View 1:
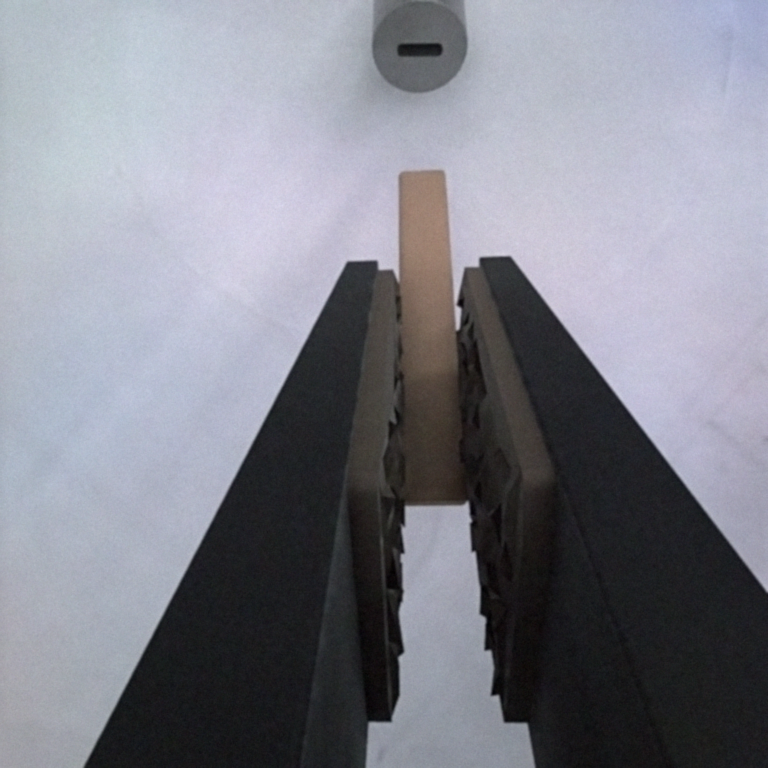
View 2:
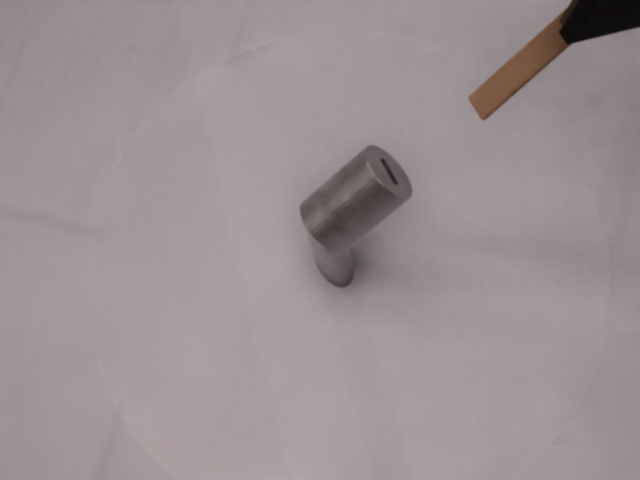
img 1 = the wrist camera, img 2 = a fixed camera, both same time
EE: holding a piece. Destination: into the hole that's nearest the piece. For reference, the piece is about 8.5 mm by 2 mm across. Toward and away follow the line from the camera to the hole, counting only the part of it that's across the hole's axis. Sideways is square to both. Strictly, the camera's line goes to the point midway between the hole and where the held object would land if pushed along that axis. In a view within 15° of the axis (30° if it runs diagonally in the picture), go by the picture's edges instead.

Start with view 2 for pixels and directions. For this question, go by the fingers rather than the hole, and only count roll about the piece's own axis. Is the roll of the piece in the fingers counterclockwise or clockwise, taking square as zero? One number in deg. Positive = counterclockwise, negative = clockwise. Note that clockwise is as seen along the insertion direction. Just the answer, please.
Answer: 0
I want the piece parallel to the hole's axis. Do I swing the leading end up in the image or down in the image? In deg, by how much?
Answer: Up, 2°
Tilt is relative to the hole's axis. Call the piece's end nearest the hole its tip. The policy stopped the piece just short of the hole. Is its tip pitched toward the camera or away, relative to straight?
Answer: Its tip is pitched away from the camera.
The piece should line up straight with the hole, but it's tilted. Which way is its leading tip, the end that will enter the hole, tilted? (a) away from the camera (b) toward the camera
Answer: a
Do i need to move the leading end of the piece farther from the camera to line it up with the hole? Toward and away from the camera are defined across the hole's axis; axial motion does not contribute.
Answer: No
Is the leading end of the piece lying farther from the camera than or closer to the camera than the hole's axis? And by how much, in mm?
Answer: Farther, 4 mm
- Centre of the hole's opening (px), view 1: [419, 50]
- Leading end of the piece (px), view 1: [421, 173]
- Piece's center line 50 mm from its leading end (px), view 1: [430, 411]
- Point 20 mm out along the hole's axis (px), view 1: [421, 115]
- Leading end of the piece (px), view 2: [475, 109]
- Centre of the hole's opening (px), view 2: [389, 171]
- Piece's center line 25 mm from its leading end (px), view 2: [542, 50]
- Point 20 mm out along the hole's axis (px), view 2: [440, 128]
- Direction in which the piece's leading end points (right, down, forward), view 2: [-0.65, 0.58, 0.48]
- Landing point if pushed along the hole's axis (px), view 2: [398, 173]
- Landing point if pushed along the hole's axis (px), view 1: [419, 73]
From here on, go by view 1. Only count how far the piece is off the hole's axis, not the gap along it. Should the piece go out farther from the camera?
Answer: No
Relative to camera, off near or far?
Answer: Far
